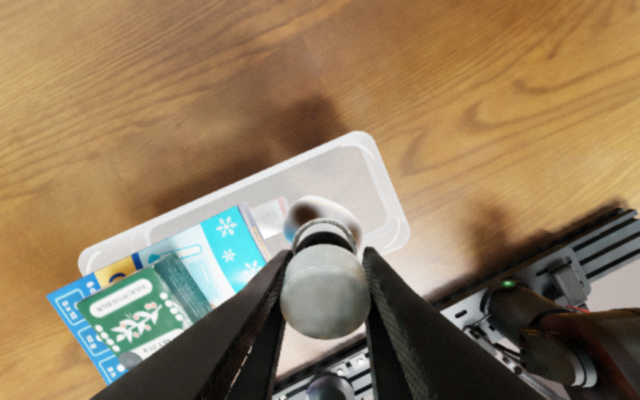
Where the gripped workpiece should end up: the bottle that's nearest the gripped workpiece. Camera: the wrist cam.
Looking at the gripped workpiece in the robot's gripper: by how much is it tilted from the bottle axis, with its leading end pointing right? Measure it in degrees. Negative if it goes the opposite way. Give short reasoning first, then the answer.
Leading end at [325, 279]
10 mm back along its center line: [325, 298]
If it were straight, that would be at [325, 292]
The difference has a component of 0.8 px left
At about 2.95 px/mm, that's 0.8 / 2.95 = 0.3 mm
Its tail end leans asin(0.3 / 10) = 2° that way, so its leading end points right
Final answer: 2
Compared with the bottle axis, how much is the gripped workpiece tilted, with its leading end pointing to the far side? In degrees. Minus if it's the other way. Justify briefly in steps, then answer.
Leading end at [325, 279]
10 mm back along its center line: [325, 298]
If it were straight, that would be at [325, 292]
The difference has a component of 6.5 px to the far side
At about 2.84 px/mm, that's 6.5 / 2.84 = 2.3 mm
Its tail end leans asin(2.3 / 10) = 13° that way, so its leading end points to the near side
Final answer: -13
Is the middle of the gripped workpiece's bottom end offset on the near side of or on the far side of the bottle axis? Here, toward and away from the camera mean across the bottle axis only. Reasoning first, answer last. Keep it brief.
Leading end at [325, 279], bottle at [324, 261]
Gap along the axis ≈ 4.1 mm
Pushed straight on, it lands at [324, 275]
Its miss has a component of 13.4 px to the far side
Scale that way ≈ 2.44 px/mm
Offset = 13.4 / 2.44 = 5.5 mm
Final answer: far side
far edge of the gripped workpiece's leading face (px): [326, 311]
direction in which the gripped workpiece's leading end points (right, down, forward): [0.02, -0.31, 0.95]
